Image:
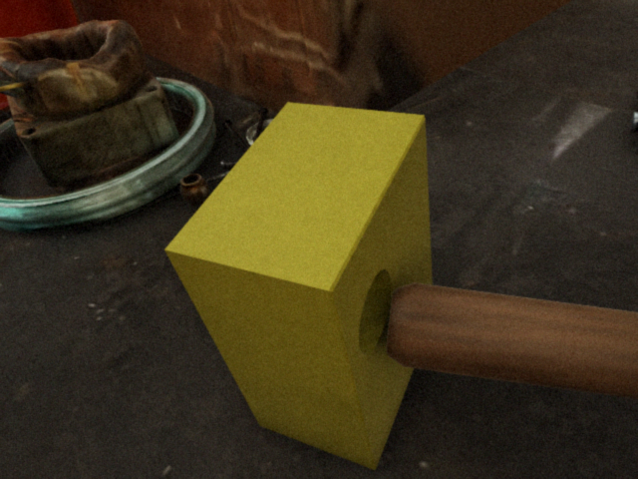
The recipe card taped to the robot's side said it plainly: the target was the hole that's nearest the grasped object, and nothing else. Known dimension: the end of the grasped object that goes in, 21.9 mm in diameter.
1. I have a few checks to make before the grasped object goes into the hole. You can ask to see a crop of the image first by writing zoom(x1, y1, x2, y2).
zoom(260, 109, 630, 479)
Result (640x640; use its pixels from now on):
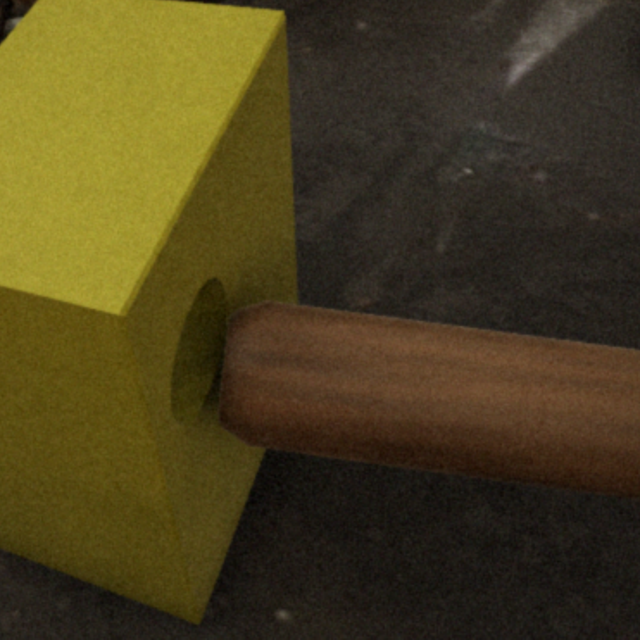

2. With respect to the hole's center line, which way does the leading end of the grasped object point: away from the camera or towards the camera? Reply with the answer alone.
Towards

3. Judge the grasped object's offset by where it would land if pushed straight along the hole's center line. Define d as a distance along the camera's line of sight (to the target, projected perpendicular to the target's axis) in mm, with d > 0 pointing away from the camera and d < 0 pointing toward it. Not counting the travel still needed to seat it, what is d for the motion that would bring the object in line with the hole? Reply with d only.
-3.0

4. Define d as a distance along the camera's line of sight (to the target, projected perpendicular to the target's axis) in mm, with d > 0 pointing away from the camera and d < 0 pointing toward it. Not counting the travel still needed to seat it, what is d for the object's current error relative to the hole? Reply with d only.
3.0

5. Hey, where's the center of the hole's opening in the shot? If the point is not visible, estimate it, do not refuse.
[200, 351]

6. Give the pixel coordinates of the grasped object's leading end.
[223, 367]

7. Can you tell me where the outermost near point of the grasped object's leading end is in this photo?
[223, 366]

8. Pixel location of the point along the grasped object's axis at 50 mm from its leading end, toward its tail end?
[568, 415]

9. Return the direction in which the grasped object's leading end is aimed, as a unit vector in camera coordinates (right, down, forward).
[-0.98, -0.12, 0.14]

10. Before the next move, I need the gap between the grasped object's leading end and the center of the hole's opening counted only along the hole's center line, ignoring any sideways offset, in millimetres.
3.3 mm

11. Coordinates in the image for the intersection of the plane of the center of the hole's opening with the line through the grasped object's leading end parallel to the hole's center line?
[203, 362]
